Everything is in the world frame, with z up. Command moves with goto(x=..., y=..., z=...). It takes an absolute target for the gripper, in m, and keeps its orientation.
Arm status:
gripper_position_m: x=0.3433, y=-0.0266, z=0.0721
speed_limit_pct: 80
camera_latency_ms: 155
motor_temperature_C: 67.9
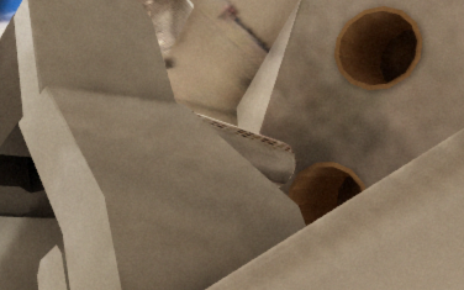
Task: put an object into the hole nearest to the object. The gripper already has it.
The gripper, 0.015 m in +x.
goto(x=0.3583, y=-0.0266, z=0.0721)

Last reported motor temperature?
67.9 C
